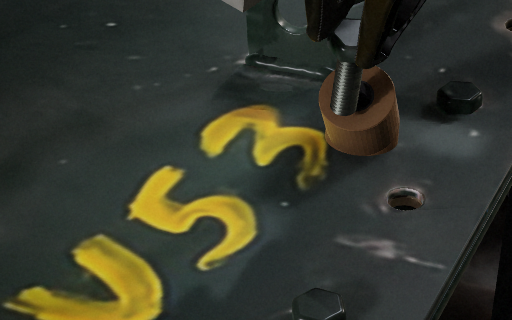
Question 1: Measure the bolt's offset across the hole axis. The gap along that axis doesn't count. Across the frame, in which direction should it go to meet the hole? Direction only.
right
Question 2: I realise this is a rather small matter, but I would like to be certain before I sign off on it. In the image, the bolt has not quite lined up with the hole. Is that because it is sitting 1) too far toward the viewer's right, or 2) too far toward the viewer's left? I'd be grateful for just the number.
2
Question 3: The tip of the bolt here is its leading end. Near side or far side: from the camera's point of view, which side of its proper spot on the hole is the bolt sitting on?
Near side
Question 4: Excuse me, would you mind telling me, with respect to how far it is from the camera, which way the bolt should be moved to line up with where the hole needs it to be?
Farther from the camera
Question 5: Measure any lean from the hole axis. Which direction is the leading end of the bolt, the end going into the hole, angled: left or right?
left
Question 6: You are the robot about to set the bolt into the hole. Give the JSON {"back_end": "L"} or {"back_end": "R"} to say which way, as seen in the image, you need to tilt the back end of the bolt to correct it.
{"back_end": "L"}
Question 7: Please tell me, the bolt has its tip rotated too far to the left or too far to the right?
Too far to the left.
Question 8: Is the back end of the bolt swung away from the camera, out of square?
Yes
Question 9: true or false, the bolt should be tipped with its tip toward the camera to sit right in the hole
false
